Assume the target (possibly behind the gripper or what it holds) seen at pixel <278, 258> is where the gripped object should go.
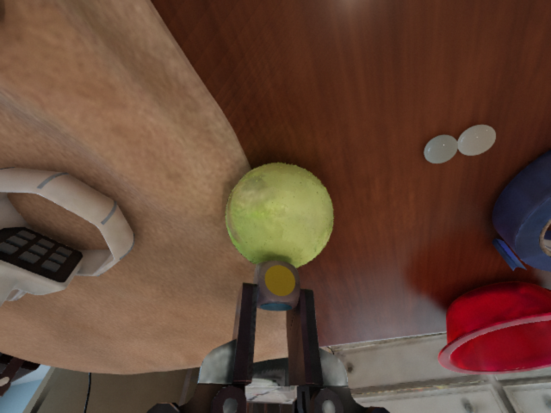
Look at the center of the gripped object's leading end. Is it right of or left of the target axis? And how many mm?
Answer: left, 2 mm

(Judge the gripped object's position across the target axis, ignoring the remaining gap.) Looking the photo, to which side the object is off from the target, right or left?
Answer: Left

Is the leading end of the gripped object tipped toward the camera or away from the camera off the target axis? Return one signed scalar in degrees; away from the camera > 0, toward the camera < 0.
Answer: -15

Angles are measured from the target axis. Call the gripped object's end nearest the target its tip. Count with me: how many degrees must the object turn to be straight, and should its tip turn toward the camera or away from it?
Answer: 15 degrees, away from the camera.

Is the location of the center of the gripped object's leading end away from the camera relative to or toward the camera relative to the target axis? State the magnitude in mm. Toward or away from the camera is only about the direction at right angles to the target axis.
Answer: away, 3 mm

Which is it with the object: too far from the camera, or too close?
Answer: Too far from the camera, 3 mm.
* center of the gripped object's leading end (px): (274, 267)
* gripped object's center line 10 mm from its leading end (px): (274, 286)
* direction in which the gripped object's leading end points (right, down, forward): [0.02, -0.82, 0.57]
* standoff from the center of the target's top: 3 mm
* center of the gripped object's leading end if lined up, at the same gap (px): (278, 263)
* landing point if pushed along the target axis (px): (275, 261)
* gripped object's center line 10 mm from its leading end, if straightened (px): (274, 284)
